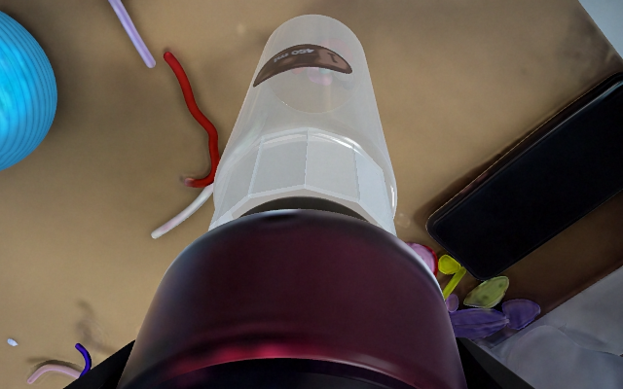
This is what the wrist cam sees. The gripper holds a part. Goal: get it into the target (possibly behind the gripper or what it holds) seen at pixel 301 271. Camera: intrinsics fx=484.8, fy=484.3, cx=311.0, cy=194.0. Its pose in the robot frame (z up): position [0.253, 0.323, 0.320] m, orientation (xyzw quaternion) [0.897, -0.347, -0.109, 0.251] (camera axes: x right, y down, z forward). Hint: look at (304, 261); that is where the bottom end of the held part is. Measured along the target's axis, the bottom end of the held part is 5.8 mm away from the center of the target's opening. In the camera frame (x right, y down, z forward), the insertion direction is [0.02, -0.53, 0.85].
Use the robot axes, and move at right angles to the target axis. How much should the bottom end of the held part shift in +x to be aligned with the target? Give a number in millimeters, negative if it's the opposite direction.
-6.9
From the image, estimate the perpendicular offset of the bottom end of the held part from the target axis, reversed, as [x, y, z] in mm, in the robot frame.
[-6.9, -5.8, 0.0]
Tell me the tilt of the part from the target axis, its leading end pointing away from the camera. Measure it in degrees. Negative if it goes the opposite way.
0
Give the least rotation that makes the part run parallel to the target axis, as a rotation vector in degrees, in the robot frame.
[0, 0, 0]
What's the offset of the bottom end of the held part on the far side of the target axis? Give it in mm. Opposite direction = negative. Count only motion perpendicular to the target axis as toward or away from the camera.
-9.0
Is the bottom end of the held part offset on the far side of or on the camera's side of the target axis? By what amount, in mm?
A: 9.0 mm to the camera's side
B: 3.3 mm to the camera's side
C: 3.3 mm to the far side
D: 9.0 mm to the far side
A
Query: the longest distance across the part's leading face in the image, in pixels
163 px
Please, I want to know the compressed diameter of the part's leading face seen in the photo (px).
125 px
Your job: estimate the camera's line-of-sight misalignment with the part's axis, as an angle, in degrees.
39 degrees
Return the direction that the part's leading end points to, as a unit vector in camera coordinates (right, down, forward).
[0.02, -0.52, 0.85]
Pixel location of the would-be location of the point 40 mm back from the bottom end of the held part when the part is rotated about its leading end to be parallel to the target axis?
(297, 380)
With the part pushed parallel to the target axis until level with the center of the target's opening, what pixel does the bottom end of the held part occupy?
(304, 248)
